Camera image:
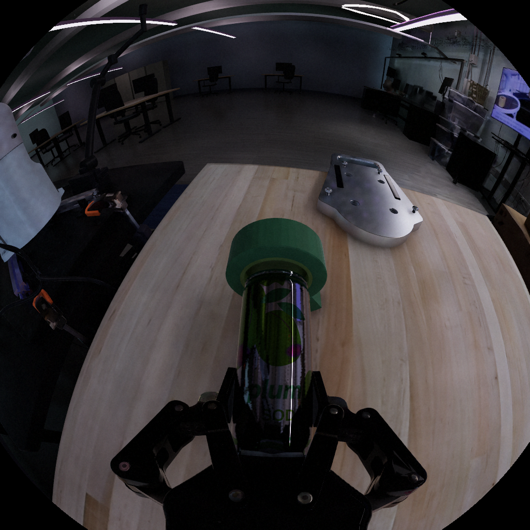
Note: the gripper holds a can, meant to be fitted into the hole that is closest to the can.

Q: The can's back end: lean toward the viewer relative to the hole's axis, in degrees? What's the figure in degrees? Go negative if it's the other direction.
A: -4

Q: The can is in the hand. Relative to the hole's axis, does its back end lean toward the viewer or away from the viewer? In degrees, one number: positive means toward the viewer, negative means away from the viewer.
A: -4

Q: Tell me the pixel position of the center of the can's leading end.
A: [276, 285]

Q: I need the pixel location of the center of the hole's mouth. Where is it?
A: [276, 281]

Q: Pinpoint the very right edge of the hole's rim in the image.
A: [308, 281]

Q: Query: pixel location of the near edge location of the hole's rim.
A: [276, 260]

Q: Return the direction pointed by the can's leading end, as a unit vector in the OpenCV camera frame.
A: [0.04, -0.82, 0.57]

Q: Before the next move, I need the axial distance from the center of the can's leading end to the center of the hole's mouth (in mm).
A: 4.8 mm

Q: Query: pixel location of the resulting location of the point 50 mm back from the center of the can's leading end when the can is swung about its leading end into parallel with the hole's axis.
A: [274, 344]

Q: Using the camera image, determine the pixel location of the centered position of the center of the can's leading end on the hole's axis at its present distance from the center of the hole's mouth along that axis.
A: [276, 286]

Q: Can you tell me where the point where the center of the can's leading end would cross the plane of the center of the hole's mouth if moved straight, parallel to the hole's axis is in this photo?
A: [276, 281]
